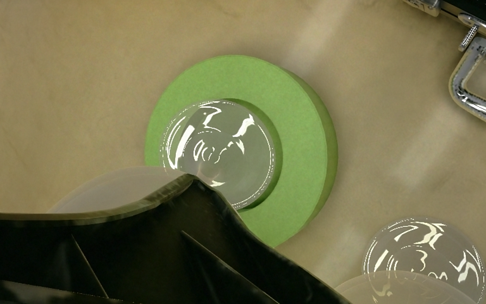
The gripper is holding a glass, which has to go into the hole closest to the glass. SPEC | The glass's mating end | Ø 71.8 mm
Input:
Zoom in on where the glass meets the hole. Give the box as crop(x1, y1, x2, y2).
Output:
crop(150, 50, 370, 270)
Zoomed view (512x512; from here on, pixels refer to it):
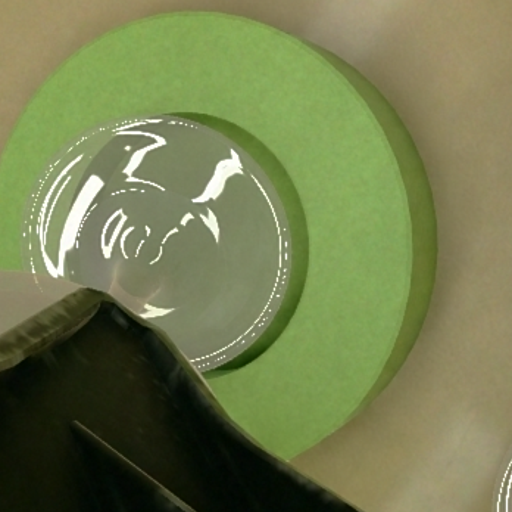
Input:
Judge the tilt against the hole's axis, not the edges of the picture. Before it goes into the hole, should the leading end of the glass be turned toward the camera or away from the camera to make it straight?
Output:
toward
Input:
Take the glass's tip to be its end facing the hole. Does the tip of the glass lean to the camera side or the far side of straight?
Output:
It leans to the far side, by 14°.
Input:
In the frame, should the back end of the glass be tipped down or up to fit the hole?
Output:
up
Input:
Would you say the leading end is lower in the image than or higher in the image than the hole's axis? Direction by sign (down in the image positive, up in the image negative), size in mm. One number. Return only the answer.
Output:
-0.6
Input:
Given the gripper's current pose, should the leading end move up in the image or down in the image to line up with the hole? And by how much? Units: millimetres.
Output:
down, 0.6 mm
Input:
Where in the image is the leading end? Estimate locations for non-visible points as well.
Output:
[155, 247]
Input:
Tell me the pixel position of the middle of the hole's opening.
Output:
[181, 247]
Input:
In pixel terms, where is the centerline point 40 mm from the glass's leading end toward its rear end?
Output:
[124, 300]
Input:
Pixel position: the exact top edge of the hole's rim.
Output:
[165, 113]
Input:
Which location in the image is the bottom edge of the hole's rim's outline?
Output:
[197, 380]
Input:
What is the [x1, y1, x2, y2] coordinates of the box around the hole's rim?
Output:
[65, 112, 308, 380]
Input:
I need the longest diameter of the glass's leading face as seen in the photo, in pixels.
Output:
272 px
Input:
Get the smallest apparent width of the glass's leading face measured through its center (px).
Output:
254 px
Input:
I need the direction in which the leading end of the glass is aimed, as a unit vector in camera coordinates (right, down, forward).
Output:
[0.13, -0.30, 0.95]
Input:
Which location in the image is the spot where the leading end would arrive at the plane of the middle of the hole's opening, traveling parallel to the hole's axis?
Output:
[181, 244]
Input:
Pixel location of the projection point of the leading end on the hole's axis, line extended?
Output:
[155, 250]
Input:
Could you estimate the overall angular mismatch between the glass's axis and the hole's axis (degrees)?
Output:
21 deg
